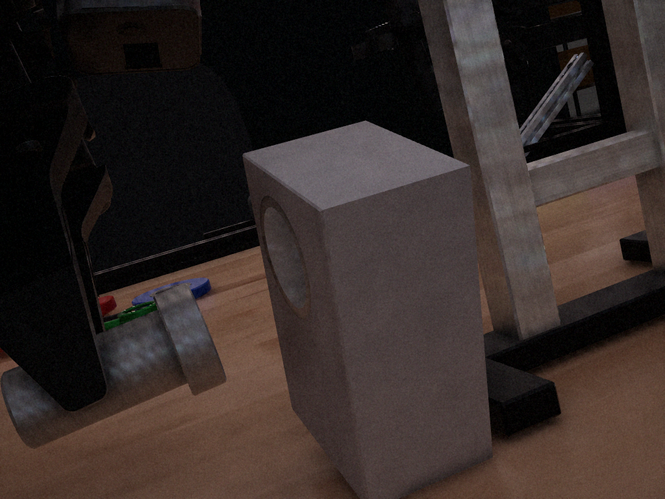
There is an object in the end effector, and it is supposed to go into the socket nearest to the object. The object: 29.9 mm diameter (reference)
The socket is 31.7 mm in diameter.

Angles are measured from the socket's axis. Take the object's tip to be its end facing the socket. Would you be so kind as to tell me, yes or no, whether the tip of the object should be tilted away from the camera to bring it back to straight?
Yes
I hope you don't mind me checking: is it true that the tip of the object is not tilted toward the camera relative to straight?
No
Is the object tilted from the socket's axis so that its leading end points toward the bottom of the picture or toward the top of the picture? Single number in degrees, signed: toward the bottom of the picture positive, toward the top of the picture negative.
-4
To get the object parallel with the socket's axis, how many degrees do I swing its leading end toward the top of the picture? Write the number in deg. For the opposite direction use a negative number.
-4
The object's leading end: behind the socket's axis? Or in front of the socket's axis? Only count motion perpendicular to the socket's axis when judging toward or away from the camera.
In front
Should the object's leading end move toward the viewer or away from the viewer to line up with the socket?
Away
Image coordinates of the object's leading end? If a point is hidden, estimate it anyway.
[206, 332]
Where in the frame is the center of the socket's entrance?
[284, 258]
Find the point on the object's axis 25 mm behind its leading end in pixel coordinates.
[120, 367]
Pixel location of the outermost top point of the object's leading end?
[186, 282]
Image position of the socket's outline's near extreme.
[298, 252]
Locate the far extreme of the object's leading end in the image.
[203, 331]
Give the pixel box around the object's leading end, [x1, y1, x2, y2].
[186, 282, 227, 381]
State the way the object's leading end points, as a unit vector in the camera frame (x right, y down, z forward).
[0.90, -0.37, 0.22]
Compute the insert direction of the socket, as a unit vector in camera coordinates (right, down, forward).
[0.90, -0.29, 0.32]
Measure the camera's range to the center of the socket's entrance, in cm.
25.0 cm
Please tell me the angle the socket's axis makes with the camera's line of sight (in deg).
75°
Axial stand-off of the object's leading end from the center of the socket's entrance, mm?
30.3 mm
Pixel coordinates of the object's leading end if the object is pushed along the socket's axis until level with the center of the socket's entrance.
[305, 298]
